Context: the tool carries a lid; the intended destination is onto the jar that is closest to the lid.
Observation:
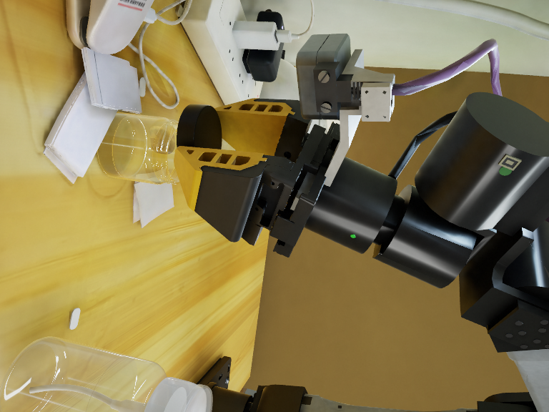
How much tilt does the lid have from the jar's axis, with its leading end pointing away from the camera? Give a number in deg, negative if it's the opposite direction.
2
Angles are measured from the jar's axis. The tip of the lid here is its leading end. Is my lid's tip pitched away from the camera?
Yes.
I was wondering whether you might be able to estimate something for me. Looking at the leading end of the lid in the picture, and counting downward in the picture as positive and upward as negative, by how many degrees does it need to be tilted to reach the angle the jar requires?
-3°
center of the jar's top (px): [180, 153]
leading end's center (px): [191, 139]
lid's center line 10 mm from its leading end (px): [204, 140]
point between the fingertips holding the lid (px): [193, 132]
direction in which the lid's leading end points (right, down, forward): [-0.96, -0.11, 0.27]
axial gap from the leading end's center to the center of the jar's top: 7.6 mm
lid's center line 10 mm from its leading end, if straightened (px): [204, 140]
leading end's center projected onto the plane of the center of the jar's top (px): [181, 138]
